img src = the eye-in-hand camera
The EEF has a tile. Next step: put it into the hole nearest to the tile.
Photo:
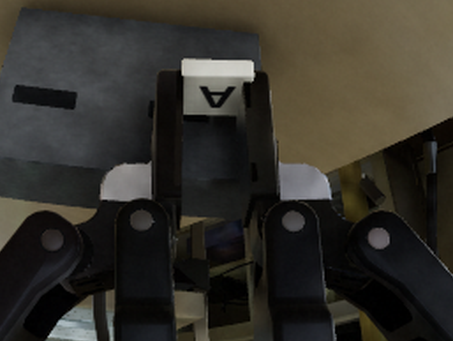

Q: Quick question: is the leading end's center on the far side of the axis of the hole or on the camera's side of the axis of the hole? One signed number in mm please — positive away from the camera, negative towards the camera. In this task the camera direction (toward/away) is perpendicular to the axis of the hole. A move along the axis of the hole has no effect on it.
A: -0.7
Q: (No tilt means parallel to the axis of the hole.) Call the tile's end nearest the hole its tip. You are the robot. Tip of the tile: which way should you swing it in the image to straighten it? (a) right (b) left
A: b
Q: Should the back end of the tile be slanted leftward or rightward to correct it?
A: It should be slanted rightward.
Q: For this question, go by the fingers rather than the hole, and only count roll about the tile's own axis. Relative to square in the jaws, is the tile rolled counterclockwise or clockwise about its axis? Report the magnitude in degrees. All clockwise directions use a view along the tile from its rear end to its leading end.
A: clockwise, 0.3°
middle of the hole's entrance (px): [181, 111]
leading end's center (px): [214, 108]
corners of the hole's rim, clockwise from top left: [149, 99], [213, 105], [213, 123], [147, 117]
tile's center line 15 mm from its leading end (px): [217, 76]
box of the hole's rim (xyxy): [147, 99, 213, 123]
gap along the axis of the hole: 7.1 mm
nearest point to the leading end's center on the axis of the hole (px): [183, 98]
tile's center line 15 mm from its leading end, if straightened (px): [223, 76]
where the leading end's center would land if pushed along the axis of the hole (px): [210, 121]
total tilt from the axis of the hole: 6.6°
